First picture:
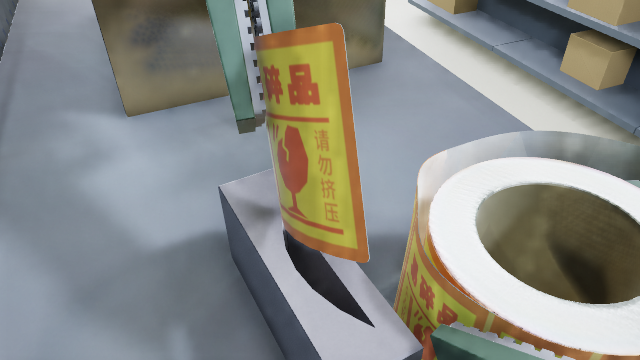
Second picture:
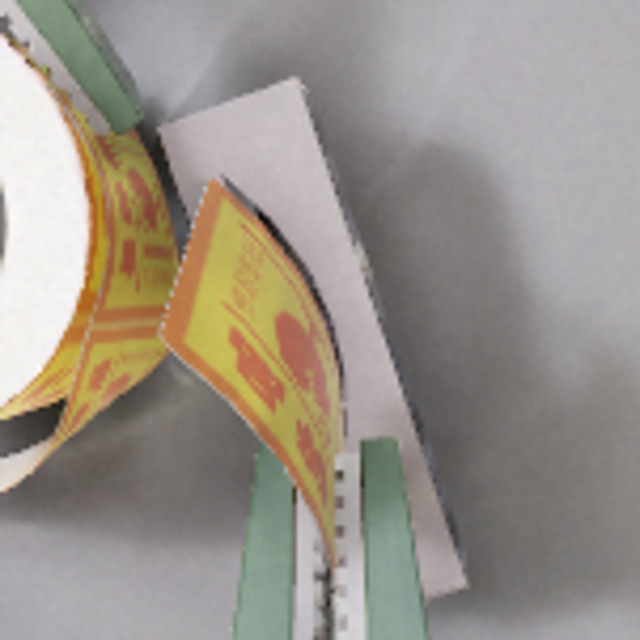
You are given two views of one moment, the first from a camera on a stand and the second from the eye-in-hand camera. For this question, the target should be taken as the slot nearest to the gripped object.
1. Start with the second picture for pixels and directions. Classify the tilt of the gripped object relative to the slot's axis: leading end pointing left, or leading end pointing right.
left

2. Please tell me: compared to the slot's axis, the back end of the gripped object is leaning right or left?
right

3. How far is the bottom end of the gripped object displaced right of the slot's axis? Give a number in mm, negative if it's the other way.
0

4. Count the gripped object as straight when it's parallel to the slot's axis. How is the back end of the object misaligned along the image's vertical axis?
Tilted down

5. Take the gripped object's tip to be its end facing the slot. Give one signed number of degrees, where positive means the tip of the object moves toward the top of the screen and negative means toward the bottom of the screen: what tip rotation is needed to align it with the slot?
-23
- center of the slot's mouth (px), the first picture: (309, 263)
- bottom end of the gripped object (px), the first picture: (307, 234)
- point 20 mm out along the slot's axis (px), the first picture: (307, 210)
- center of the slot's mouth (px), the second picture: (305, 329)
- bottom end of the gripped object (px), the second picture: (300, 329)
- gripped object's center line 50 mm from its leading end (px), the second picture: (285, 522)
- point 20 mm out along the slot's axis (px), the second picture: (292, 335)
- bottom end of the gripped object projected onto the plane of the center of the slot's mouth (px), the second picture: (308, 326)
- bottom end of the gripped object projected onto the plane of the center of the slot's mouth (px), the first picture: (308, 264)

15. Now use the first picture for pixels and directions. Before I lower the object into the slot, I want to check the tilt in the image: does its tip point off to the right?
Yes

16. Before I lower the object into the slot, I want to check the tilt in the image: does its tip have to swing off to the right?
No
